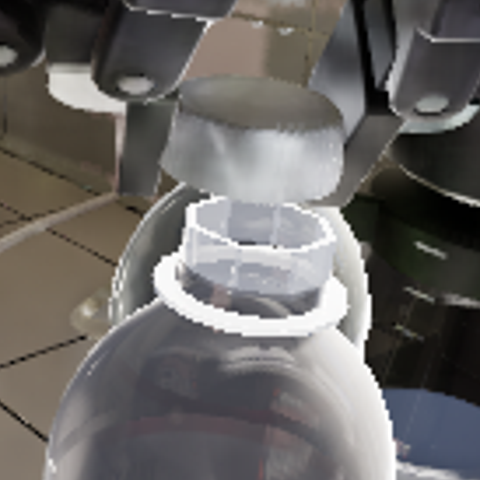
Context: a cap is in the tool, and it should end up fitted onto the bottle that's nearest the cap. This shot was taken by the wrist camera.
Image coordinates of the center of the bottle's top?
(260, 221)
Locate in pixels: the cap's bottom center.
(248, 166)
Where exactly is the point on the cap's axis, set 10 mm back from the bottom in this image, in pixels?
(256, 108)
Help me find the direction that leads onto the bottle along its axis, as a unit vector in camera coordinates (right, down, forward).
[-0.05, 0.90, 0.44]
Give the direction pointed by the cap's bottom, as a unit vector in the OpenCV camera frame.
[-0.03, 0.86, 0.50]
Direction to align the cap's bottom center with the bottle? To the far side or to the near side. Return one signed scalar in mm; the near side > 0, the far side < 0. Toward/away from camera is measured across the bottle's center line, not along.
8
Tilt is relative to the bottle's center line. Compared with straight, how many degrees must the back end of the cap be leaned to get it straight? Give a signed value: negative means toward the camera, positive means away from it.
+4°
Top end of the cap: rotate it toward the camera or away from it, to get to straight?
Away
